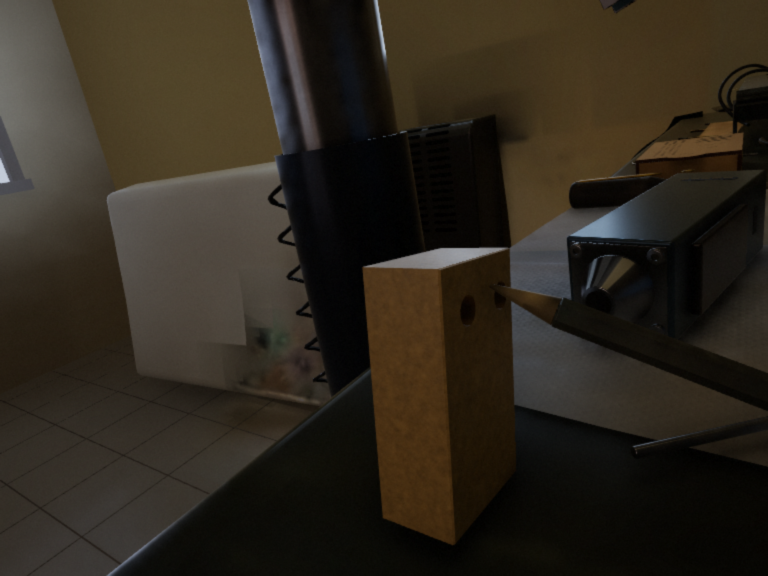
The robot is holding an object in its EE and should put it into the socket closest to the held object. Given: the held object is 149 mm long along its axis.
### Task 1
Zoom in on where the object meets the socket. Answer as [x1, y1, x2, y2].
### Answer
[410, 160, 630, 380]
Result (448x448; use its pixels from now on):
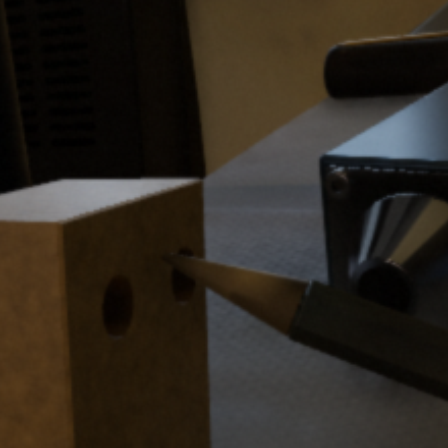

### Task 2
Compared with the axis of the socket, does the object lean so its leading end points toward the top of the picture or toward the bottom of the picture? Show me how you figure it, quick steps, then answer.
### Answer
Leading end at x=162, y=255
30 mm back along its center line: x=425, y=355
If it were straight, that would be at x=442, y=268
The difference has a component of 89.3 px toward the bottom of the picture
At about 9.64 px/mm, that's 89.3 / 9.64 = 9.3 mm
Its rear end leans asin(9.3 / 30) = 18° that way, so its leading end points toward the top of the picture
Final answer: up

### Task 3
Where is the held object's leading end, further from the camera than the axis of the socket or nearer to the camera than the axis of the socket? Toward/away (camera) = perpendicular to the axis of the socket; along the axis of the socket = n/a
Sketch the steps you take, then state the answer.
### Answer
Leading end at x=162, y=255, socket at x=118, y=306
Gap along the axis ≈ 4.6 mm
Pushed straight in, it lands at x=127, y=254
Its miss has a component of 5.6 px further from the camera
Scale that way ≈ 3.82 px/mm
Offset = 5.6 / 3.82 = 1.5 mm
Final answer: further

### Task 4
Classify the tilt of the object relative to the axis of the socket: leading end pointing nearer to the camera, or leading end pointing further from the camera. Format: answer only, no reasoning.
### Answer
nearer

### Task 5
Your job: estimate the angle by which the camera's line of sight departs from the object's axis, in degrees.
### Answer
82

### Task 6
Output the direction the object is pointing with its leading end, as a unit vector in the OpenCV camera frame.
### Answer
[-0.88, -0.36, 0.32]
